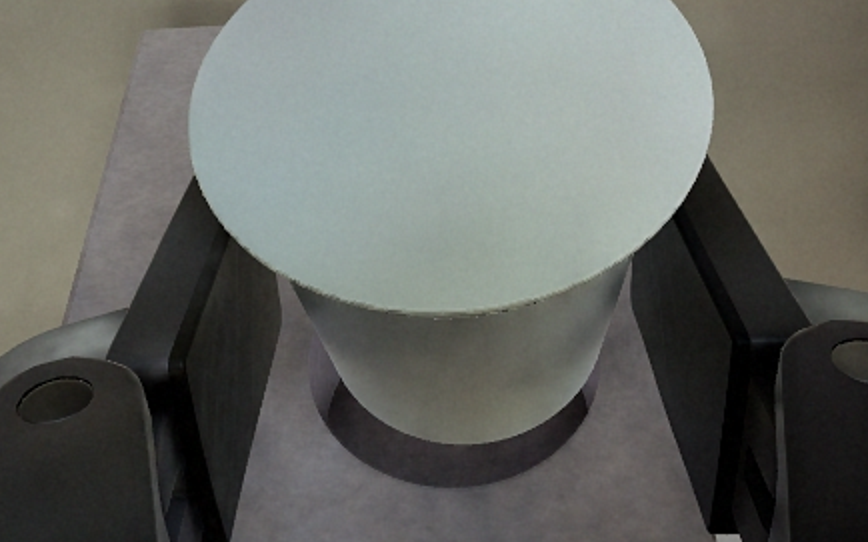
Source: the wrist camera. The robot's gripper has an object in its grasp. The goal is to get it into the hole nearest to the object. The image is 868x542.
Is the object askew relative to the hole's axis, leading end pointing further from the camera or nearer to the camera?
Further

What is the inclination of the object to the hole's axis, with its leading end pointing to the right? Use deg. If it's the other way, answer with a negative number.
+1

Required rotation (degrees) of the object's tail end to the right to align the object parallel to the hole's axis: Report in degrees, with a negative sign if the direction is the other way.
+1

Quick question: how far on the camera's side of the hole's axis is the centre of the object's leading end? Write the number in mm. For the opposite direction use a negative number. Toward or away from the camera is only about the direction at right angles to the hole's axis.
-0.1
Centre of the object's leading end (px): [464, 315]
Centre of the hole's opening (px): [453, 352]
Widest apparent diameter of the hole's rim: 292 px
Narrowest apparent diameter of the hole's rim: 245 px
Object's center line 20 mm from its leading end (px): [457, 231]
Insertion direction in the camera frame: [0.05, 0.64, 0.77]
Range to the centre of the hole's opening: 13.7 cm
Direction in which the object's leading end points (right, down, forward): [0.07, 0.56, 0.83]
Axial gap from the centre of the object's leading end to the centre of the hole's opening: 8.7 mm
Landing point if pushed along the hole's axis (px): [465, 351]
